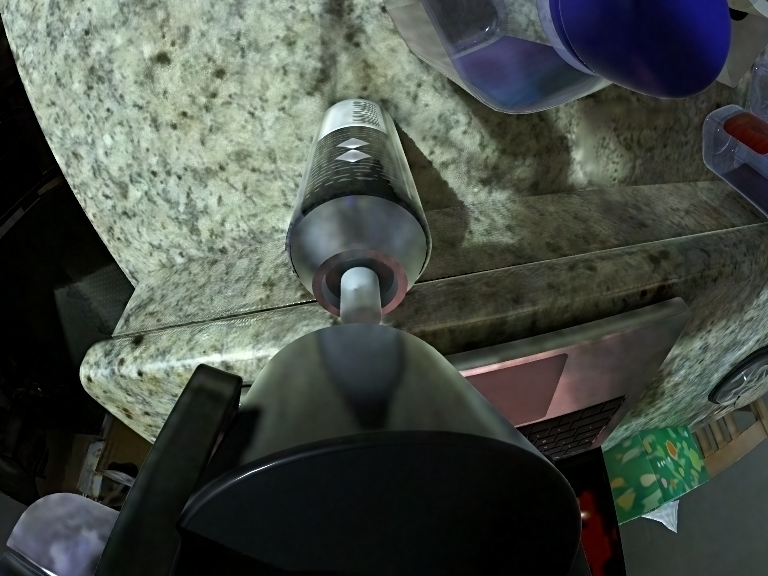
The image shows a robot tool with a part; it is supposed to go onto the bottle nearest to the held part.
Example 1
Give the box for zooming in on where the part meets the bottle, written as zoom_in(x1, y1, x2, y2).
zoom_in(170, 126, 620, 576)
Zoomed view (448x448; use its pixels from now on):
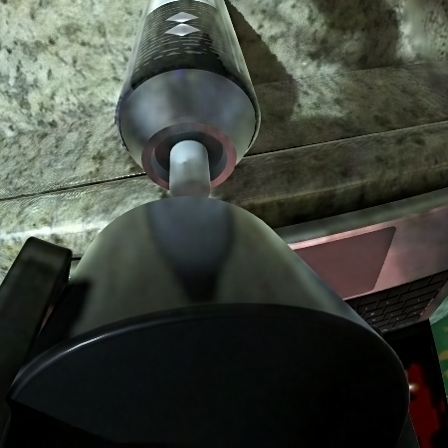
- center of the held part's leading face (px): x=187, y=306
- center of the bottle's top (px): x=190, y=194
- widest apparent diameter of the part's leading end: 222 px
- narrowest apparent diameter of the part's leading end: 193 px
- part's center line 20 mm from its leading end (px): x=195, y=359
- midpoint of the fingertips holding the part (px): x=205, y=312
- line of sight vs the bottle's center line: 48°
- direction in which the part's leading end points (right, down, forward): [-0.13, -0.10, 0.99]
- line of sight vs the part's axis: 29°
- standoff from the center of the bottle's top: 35 mm
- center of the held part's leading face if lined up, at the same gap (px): x=195, y=307
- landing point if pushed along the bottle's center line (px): x=183, y=193
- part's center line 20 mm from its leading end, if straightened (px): x=192, y=392

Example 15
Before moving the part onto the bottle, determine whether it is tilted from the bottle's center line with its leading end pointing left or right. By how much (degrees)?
3° left

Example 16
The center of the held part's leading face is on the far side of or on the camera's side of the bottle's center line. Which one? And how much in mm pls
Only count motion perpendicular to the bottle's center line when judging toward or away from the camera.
0 mm

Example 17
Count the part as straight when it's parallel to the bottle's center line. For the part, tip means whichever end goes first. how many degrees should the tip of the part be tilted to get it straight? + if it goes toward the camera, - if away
+37°

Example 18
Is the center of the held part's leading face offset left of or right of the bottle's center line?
left

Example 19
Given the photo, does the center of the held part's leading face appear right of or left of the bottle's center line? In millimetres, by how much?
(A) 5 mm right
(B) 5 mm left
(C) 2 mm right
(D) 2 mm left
D
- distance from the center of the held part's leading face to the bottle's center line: 2 mm
